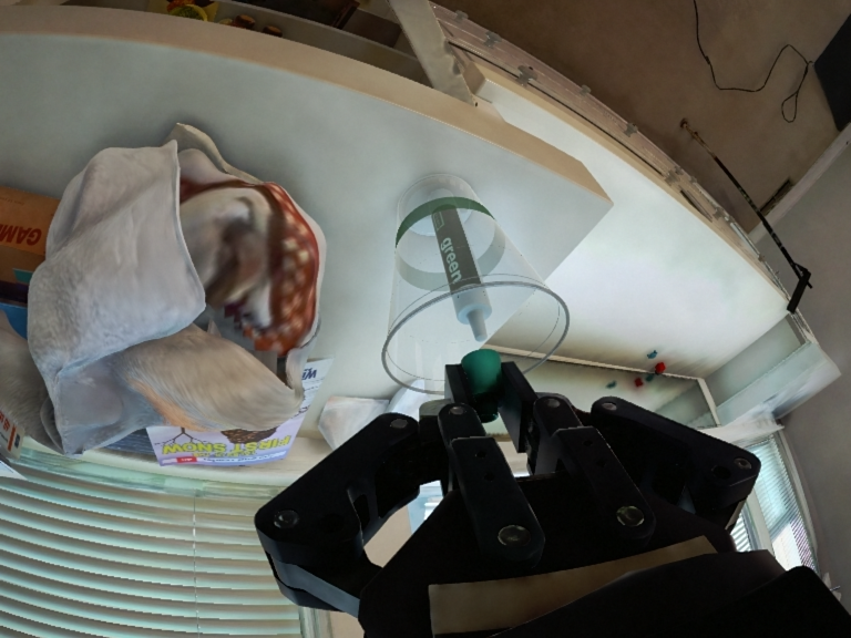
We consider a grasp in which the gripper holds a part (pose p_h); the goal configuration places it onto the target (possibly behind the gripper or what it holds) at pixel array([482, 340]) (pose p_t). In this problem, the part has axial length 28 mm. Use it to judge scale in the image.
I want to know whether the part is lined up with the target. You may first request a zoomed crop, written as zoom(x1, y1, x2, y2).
zoom(390, 290, 530, 430)
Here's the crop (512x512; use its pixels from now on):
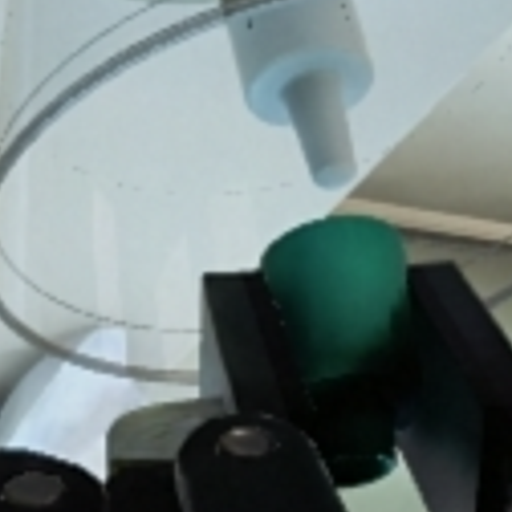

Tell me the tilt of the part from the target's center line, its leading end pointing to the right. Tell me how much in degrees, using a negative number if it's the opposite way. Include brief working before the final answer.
Leading end at (330, 252)
20 mm back along its center line: (345, 408)
If it were straight, that would be at (372, 405)
The difference has a component of 26.8 px to the left
At about 9.17 px/mm, that's 26.8 / 9.17 = 2.9 mm
Its tail end leans asin(2.9 / 20) = 8° that way, so its leading end points to the right
Final answer: 8

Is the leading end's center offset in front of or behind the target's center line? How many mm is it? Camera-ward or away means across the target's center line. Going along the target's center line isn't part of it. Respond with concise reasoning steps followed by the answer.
Leading end at (330, 252), target at (338, 185)
Gap along the axis ≈ 14.7 mm
Pushed straight on, it lands at (301, 150)
Its miss has a component of 43.8 px toward the viewer
Scale that way ≈ 4.32 px/mm
Offset = 43.8 / 4.32 = 10.1 mm
Final answer: In front, 10.1 mm
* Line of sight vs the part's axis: 59°
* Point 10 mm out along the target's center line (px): (357, 251)
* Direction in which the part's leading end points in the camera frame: [-0.01, -0.80, 0.60]
